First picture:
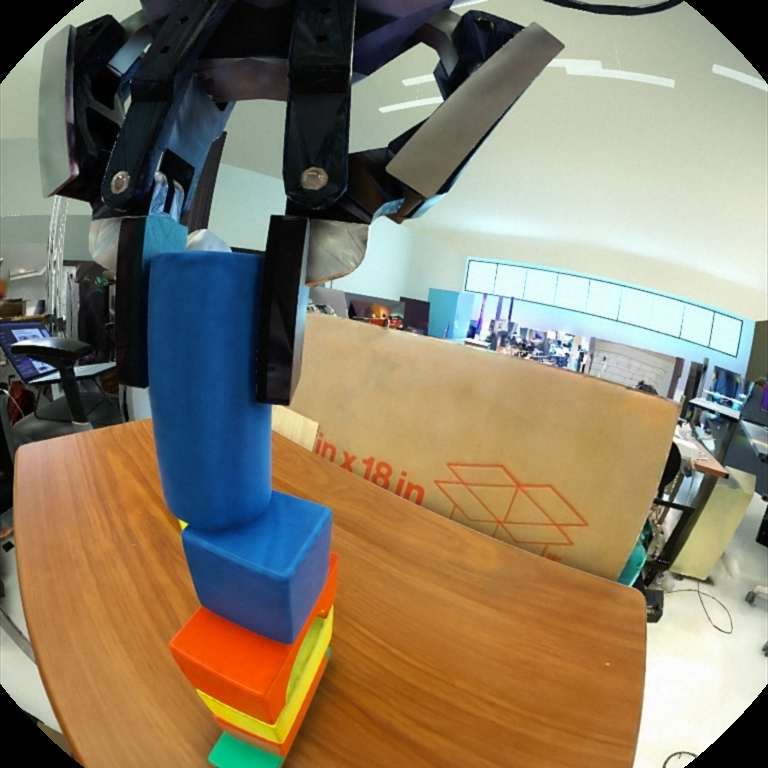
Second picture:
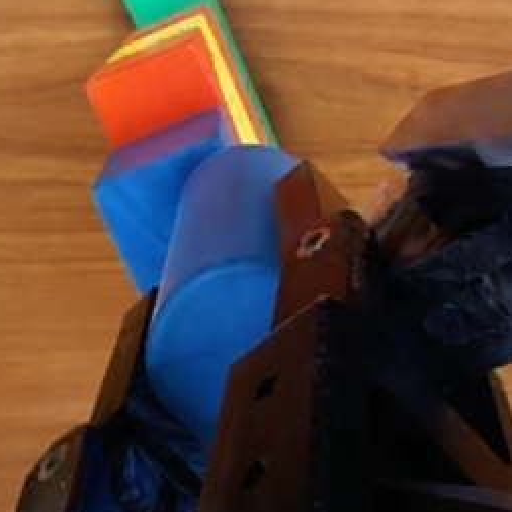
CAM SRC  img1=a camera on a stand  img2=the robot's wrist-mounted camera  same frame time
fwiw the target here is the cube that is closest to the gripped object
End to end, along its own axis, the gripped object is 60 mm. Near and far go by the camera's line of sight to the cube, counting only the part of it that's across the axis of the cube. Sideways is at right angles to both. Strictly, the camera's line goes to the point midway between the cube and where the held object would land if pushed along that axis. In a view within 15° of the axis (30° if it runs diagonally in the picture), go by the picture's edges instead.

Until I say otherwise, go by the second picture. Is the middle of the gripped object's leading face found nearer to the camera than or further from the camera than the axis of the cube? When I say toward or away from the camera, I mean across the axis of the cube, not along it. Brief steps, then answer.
The second picture: leading end at [250, 211], cube at [180, 224]
The first picture: leading end at [217, 493], cube at [258, 519]
Let g be the gap along the axis, d the offset away from the second picture's camera, and s the offset to the right in the second picture
s ≈ 14.5 mm
In the second picture it looks -5.2 mm out along the axis: 0.37 g + 0.92 d - 0.11 s = -5.2
In the first picture it looks 7.1 mm out along the axis: 0.77 g + 0.32 d + 0.55 s = 7.1
Solving: g = 0.6 mm, d = -4.2 mm
Answer: Nearer
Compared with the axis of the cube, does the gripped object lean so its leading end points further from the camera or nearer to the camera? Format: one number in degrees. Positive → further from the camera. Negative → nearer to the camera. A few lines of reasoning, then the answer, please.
If it were straight, the gripped object would be seen about 20° from end-on
It's seen about 20° from end-on
Its rear end leans 20 - 20 = 0°
Answer: 0
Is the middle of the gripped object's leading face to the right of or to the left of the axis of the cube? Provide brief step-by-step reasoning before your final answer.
Leading end at [250, 211], cube at [180, 224]
Gap along the axis ≈ 0.7 mm
Pushed straight on, it lands at [250, 210]
Its miss has a component of 68.9 px to the right
Scale that way ≈ 4.75 px/mm
Offset = 68.9 / 4.75 = 14.5 mm
Answer: Right
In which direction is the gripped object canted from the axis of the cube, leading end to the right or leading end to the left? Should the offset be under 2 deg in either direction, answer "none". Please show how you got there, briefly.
Leading end at [250, 211]
50 mm back along its center line: [249, 325]
If it were straight, that would be at [256, 329]
The difference has a component of 6.6 px to the left
At about 6.71 px/mm, that's 6.6 / 6.71 = 1.0 mm
Its rear end leans asin(1.0 / 50) = 1° that way, so its leading end points to the right
Answer: none
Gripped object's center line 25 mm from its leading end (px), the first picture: [211, 408]
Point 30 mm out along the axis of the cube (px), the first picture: [255, 406]
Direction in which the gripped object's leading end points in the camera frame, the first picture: [-0.14, 0.95, 0.28]
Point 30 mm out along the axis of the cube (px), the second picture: [168, 288]
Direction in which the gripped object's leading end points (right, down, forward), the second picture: [-0.02, -0.21, 0.98]
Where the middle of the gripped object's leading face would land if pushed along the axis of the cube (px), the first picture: [218, 495]
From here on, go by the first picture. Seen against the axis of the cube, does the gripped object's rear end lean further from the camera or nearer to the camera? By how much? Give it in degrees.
1 deg nearer
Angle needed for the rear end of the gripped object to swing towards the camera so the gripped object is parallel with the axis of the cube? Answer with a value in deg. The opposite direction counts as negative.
-1
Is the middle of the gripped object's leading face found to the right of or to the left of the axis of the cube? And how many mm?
10.2 mm left
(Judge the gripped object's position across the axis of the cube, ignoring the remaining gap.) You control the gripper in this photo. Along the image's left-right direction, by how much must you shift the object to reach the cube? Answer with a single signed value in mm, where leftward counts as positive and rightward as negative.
-10.2 mm
